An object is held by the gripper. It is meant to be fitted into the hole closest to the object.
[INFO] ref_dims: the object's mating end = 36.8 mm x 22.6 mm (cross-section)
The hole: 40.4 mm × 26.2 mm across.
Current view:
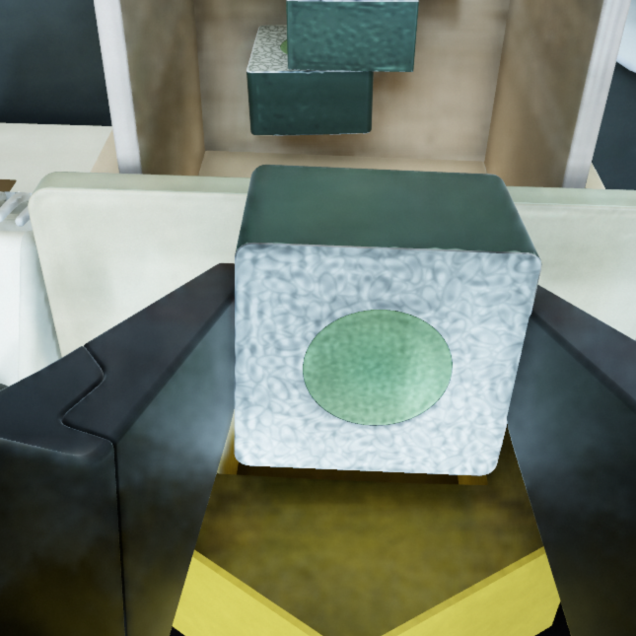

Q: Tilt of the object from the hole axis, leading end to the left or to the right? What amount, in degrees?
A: Left, 1°

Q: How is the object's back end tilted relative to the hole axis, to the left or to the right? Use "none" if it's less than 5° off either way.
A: none

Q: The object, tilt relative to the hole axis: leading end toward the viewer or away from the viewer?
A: Toward

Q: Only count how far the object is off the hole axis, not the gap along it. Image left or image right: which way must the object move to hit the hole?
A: Image left

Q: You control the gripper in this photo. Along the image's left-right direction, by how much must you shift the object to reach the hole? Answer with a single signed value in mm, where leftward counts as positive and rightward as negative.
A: +1.7 mm

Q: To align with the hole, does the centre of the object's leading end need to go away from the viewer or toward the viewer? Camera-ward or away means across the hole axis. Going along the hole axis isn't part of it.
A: Away

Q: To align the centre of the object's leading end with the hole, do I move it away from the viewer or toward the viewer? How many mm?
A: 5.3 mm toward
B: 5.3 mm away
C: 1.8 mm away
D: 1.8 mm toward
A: B

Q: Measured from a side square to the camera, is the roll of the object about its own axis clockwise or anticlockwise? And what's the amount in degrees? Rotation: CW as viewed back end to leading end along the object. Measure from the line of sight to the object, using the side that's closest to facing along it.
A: Anticlockwise, 6°

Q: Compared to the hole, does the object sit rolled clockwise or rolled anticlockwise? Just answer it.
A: Anticlockwise

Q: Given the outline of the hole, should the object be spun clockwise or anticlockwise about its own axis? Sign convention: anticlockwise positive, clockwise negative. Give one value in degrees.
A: -2

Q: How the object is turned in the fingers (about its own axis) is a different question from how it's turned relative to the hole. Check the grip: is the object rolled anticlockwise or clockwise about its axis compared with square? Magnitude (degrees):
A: Anticlockwise, 1°

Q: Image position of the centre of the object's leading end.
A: [362, 417]

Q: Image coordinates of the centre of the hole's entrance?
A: [351, 410]

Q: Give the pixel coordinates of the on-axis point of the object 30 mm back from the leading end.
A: [376, 249]

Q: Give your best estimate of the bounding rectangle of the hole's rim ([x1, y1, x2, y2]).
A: [214, 347, 488, 487]

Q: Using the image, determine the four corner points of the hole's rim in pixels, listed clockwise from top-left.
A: [238, 347], [467, 356], [488, 487], [214, 474]

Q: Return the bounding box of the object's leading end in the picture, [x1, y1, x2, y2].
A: [236, 365, 493, 478]

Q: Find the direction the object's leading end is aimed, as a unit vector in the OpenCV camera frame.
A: [-0.04, 0.89, 0.45]

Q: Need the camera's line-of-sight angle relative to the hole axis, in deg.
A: 41°

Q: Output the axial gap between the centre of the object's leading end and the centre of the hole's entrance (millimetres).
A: 4.9 mm

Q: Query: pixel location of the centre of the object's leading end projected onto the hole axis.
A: [352, 389]

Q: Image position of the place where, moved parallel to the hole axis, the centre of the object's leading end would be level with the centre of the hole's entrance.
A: [360, 438]

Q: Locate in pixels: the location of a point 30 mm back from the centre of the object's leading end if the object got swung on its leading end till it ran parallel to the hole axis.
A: [372, 263]
